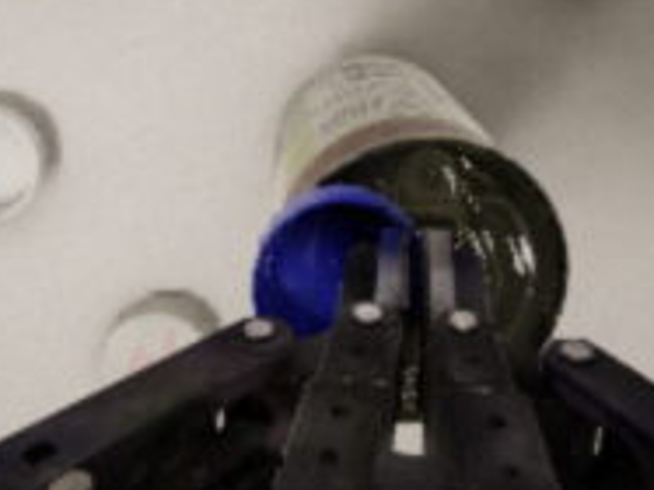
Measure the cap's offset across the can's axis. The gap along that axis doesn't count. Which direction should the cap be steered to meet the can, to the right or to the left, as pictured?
It should be steered to the right.
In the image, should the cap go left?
No
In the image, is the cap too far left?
Yes
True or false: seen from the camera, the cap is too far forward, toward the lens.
True
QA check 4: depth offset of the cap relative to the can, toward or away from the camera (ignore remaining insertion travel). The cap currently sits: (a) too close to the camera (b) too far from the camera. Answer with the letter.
a
